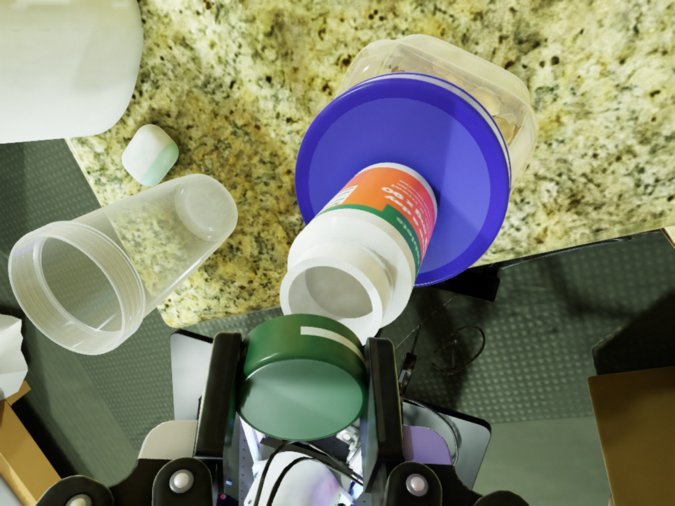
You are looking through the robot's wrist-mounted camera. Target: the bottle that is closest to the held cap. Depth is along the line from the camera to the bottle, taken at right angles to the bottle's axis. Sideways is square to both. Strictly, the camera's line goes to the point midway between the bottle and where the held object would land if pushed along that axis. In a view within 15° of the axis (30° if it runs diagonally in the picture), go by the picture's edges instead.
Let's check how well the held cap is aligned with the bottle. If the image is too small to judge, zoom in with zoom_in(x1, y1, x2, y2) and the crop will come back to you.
zoom_in(210, 200, 460, 450)
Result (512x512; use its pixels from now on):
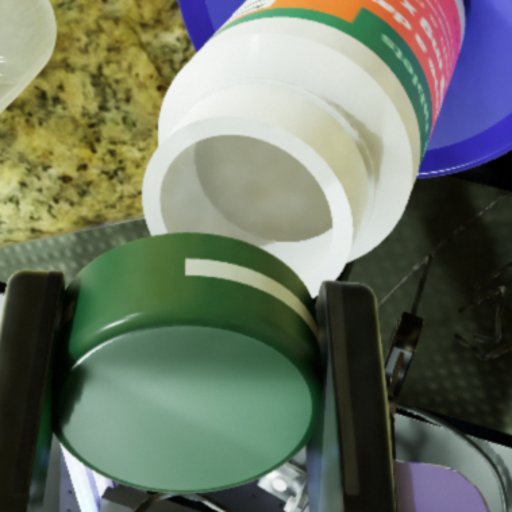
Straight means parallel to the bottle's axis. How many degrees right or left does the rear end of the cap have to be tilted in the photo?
21.9° left.
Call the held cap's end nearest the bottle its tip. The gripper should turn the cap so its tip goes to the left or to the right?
So the tip goes to the right.
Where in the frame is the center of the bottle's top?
[244, 216]
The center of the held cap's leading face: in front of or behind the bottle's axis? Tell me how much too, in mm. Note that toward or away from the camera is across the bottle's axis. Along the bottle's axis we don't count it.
Behind, 2.4 mm
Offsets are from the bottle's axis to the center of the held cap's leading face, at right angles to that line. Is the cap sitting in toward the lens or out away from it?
out
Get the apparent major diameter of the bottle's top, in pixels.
222 px
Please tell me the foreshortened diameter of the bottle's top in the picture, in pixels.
178 px
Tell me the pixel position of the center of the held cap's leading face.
[187, 329]
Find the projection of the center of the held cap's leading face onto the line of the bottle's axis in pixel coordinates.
[184, 313]
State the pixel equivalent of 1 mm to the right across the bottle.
5.9
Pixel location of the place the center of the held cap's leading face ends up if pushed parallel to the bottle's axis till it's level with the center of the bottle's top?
[246, 231]
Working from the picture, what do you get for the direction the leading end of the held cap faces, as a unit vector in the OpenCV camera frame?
[-0.05, -0.57, 0.82]
